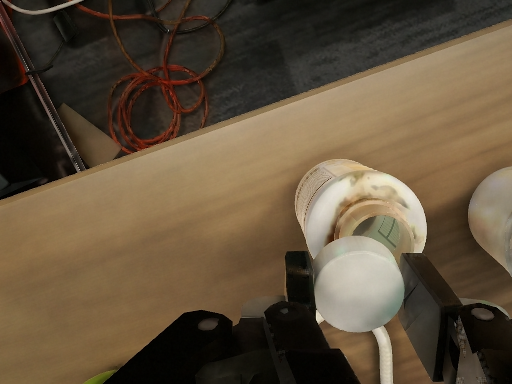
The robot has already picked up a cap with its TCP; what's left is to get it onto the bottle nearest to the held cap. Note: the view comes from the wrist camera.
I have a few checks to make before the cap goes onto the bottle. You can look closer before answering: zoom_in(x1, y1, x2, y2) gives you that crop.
zoom_in(260, 194, 450, 384)
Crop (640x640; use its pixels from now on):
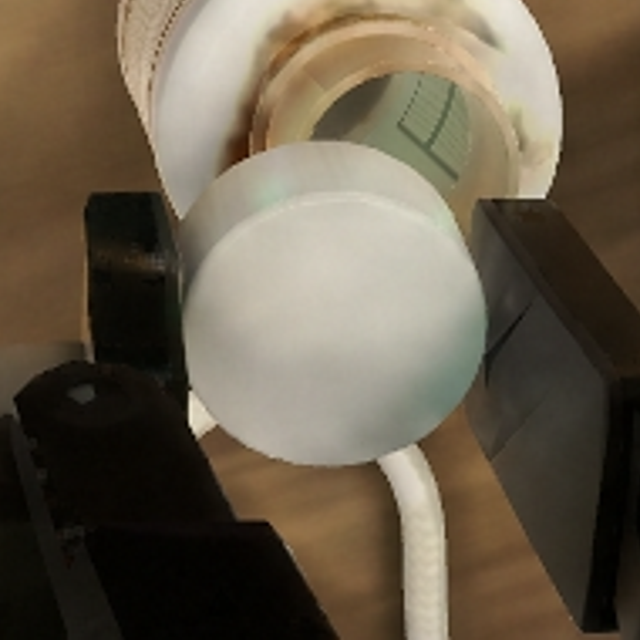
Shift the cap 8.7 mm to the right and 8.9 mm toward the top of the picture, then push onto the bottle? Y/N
No. Tilt the cap's back end 10 degrees toward the top of the picture, pivoting on its leading end. Then make that move, and slide it straight on.
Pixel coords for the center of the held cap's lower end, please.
(314, 276)
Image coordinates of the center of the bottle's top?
(406, 173)
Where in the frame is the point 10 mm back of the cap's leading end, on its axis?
(331, 328)
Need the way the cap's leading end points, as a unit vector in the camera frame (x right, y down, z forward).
[0.03, -0.30, 0.95]
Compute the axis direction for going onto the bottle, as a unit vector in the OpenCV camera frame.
[0.02, -0.13, 0.99]
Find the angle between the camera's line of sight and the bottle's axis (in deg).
18
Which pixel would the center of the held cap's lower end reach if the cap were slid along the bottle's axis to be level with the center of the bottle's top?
(309, 266)
